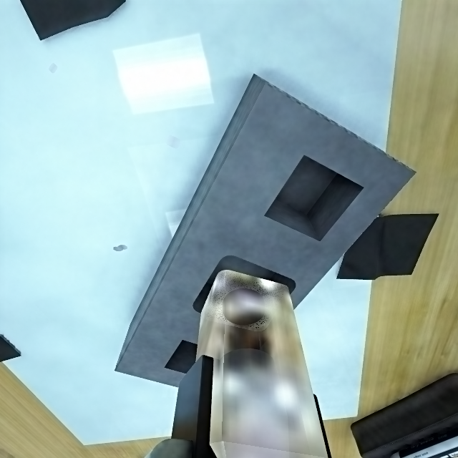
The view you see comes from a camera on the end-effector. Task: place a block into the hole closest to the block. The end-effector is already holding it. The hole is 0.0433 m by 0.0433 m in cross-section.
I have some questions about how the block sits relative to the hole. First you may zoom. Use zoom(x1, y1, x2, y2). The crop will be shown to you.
zoom(60, 178, 340, 458)
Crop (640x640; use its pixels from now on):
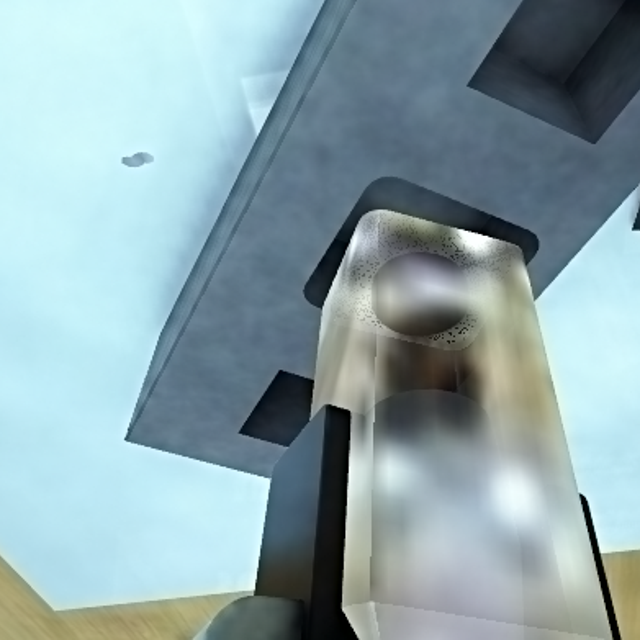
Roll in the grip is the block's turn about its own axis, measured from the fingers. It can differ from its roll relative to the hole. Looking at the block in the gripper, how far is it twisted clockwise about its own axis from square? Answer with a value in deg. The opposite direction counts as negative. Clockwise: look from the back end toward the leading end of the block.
-11
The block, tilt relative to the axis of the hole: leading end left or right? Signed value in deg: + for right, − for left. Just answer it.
1
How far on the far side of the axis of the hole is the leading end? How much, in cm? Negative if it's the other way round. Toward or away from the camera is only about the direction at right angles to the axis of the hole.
0.18
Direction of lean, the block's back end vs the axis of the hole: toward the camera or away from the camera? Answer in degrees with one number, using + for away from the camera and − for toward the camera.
1
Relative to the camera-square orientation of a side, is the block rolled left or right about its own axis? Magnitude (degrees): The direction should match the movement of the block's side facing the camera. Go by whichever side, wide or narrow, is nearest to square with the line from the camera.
Right, 22 deg
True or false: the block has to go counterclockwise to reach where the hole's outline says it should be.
False.
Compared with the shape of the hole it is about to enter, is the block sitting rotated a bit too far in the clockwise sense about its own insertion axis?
No
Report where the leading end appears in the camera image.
[419, 282]
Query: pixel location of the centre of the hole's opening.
[418, 270]
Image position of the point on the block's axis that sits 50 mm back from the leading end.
[429, 507]
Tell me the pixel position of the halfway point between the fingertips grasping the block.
[433, 472]
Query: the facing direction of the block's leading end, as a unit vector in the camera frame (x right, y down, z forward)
[0.01, -0.54, 0.84]
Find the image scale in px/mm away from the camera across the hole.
3.1
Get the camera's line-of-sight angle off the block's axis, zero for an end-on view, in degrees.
47 deg
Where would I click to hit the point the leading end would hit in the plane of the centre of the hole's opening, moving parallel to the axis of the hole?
[418, 275]
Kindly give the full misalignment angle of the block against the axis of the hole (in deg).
2 deg
